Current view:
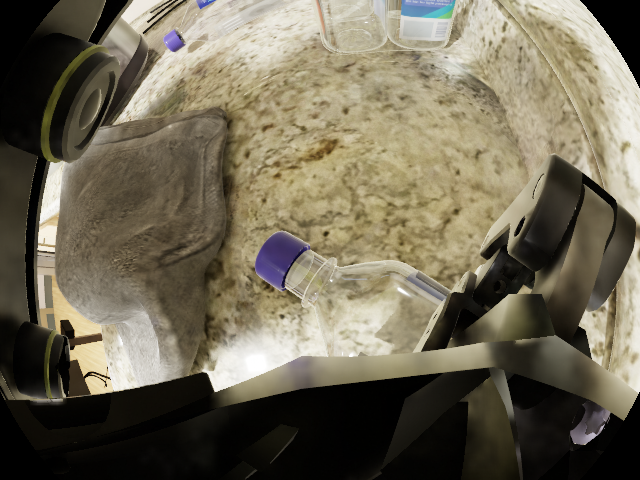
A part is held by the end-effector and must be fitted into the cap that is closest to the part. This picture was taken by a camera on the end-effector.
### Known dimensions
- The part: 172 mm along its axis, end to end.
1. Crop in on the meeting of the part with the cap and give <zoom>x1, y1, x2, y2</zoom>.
<zoom>190, 170, 430, 410</zoom>
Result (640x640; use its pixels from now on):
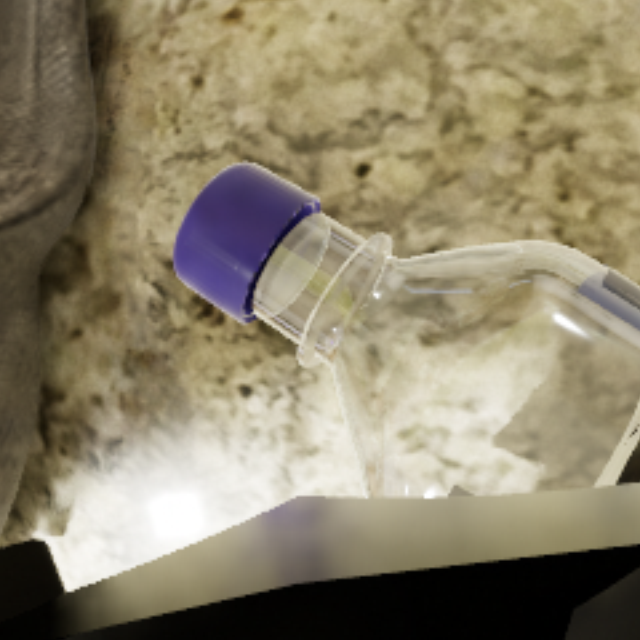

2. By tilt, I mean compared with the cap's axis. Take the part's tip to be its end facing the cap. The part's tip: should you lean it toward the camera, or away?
toward

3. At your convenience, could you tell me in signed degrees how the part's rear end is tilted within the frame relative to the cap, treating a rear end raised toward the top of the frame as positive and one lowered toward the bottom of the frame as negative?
-2°

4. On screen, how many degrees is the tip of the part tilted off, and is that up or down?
2°, up

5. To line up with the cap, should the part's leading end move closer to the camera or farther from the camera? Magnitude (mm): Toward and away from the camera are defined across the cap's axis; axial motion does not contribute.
Can't tell exactly from this view: probably between 4.0 mm closer and 7.0 mm farther. A closer look or another angle would help.

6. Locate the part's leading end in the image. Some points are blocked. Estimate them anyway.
[291, 265]

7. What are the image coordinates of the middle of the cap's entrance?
[282, 262]

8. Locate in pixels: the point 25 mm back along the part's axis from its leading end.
[391, 329]

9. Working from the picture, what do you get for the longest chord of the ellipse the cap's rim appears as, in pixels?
136

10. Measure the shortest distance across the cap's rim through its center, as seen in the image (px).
31

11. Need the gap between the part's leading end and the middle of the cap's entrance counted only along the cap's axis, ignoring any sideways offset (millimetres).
2.4

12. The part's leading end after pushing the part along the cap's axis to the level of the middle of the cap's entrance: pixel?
[281, 259]

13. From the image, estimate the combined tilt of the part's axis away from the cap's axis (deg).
7
